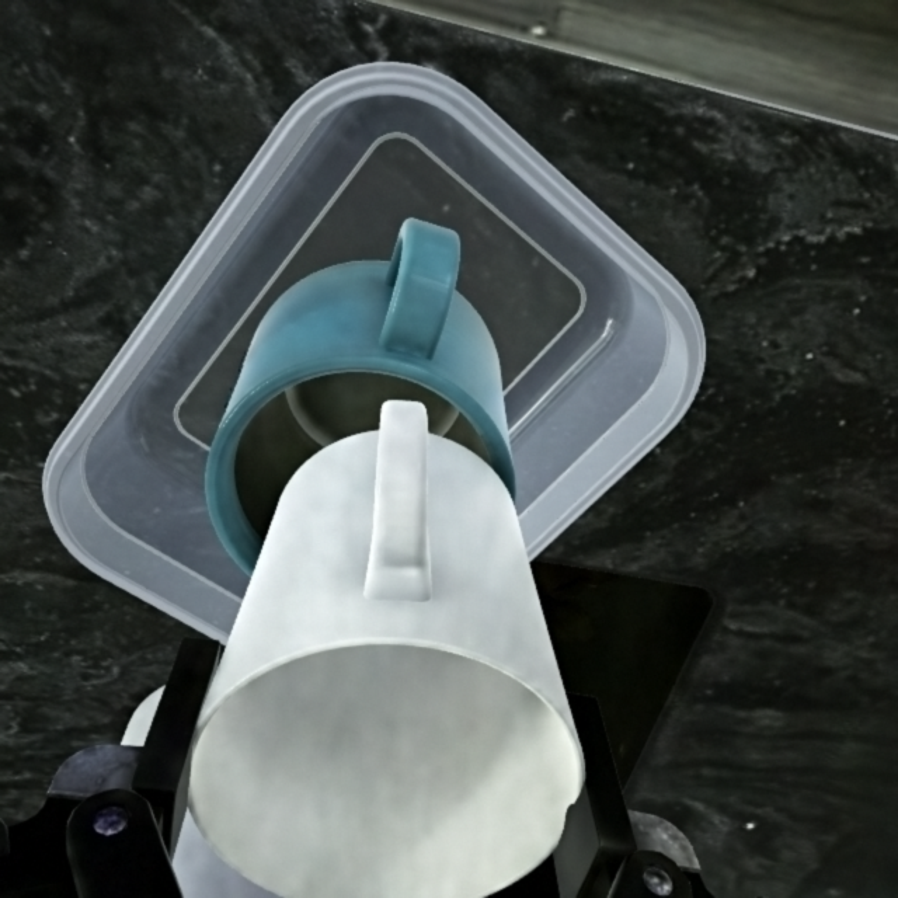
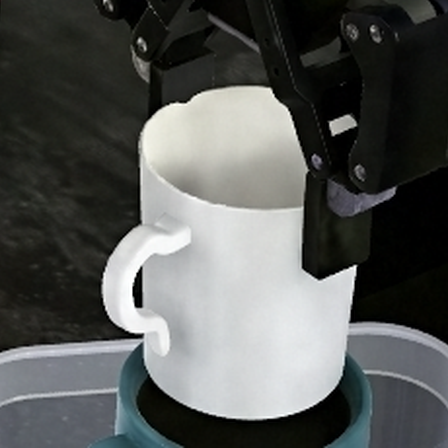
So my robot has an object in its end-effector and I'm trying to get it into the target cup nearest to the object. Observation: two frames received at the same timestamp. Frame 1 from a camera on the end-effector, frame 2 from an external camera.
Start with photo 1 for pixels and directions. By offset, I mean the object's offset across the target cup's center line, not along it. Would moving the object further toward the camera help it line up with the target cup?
Yes

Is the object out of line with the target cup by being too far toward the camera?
No

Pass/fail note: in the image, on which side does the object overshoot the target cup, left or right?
Right

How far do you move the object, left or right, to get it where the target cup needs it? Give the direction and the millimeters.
10.0 mm left

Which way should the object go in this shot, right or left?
It should go left.
